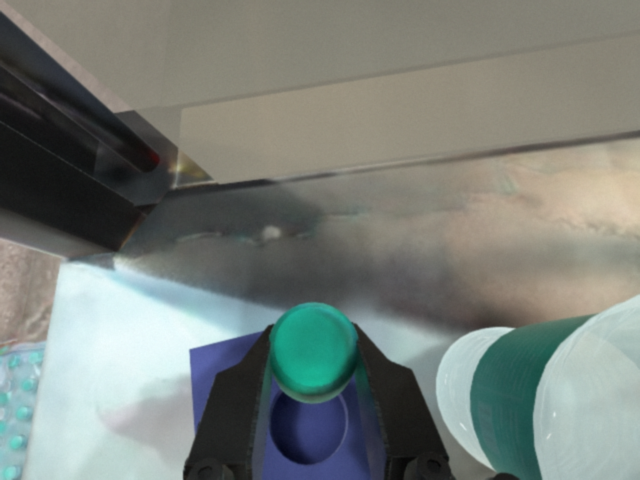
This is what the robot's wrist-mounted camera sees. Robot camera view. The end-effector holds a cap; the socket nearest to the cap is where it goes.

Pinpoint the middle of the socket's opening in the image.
(308, 417)

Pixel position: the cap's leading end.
(312, 357)

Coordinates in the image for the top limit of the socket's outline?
(309, 375)

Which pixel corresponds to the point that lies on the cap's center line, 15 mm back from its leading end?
(313, 346)

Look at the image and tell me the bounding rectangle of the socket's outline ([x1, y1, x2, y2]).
[268, 375, 347, 464]

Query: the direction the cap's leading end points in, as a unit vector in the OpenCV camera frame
[-0.04, 0.54, 0.84]

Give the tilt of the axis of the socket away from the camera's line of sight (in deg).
5°

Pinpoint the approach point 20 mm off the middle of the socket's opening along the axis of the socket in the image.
(308, 412)

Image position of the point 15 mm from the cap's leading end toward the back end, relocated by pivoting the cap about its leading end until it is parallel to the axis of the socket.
(313, 346)

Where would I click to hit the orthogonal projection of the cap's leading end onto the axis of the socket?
(308, 411)

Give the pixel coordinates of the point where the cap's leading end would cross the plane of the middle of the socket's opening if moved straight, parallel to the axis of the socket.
(312, 370)

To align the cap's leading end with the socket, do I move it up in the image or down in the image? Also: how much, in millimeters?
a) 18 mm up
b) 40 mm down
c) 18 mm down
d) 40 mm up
c

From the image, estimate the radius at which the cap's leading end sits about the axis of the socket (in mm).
18 mm
